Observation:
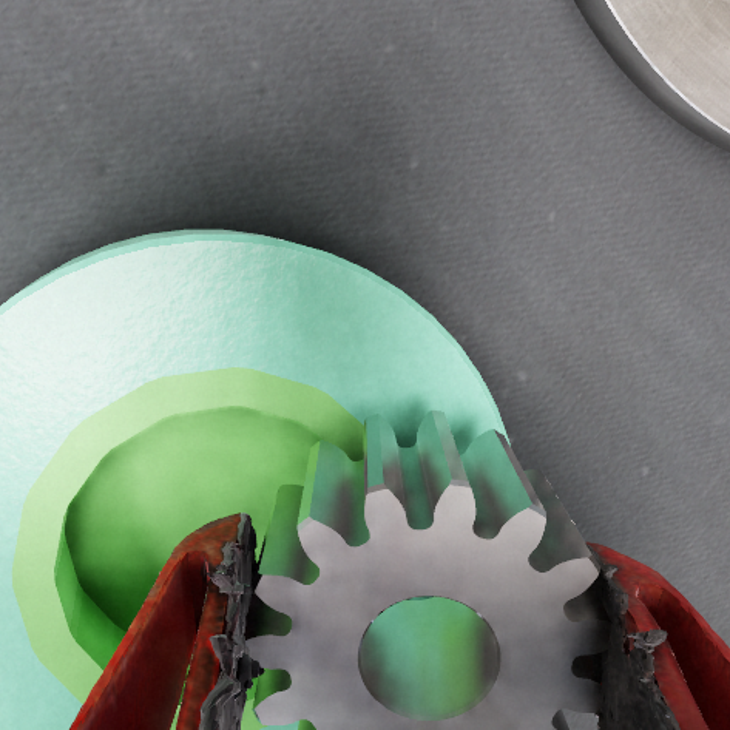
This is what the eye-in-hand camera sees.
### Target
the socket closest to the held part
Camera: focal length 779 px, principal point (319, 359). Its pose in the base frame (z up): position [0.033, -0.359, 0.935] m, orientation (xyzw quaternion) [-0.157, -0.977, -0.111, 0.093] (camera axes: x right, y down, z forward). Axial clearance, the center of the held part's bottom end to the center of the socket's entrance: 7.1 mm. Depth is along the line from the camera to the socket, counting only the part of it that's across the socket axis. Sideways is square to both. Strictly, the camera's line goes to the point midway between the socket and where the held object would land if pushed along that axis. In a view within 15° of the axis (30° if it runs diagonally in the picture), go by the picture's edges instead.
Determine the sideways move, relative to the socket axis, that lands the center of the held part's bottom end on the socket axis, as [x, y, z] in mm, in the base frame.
[25.9, -5.7, 0.0]
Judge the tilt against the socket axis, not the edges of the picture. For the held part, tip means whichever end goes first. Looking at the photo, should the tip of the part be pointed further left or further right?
It should be pointed further left.
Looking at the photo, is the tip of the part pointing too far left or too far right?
It's pointing too far right.
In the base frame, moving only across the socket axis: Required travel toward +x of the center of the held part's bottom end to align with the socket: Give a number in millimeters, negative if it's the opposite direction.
26
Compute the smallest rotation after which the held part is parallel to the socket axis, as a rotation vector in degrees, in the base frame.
[-2, -15, 0]
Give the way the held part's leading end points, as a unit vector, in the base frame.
[-0.27, 0.04, -0.96]
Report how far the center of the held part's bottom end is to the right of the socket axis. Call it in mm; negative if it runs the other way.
25
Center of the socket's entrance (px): (222, 561)
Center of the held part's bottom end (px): (413, 551)
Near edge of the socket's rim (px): (148, 424)
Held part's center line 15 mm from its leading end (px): (421, 608)
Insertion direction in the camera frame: [-0.22, -0.19, 0.96]
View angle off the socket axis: 26°
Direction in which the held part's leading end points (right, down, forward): [0.05, -0.24, 0.97]
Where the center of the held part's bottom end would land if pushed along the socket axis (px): (397, 531)
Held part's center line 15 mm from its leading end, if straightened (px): (453, 602)
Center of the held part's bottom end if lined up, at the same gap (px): (227, 584)
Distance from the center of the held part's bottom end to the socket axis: 27 mm
